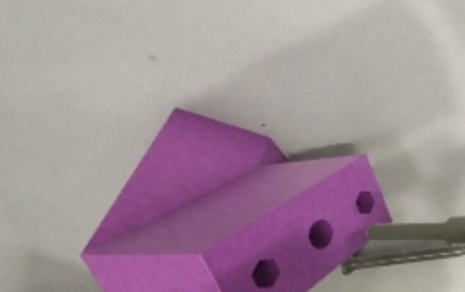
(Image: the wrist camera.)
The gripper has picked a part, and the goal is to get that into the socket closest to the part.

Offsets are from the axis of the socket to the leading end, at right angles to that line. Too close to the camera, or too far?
Too close.
